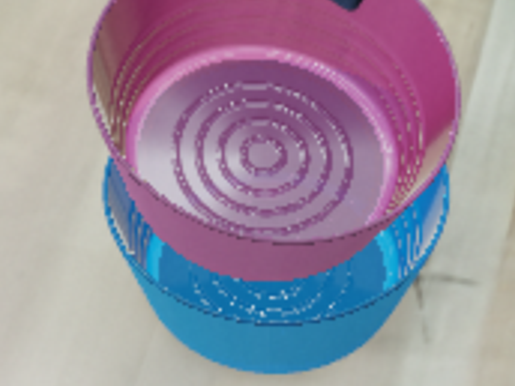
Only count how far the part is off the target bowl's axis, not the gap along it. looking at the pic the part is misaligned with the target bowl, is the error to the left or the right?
to the left

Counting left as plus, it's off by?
5.6 mm

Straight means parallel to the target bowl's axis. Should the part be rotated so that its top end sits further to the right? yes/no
no

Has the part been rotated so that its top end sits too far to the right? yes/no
yes

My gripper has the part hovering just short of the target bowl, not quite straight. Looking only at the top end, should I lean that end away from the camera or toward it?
Away from the camera.

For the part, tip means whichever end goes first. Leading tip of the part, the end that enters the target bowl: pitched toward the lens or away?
Away

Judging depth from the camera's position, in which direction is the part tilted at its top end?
Toward the camera's position
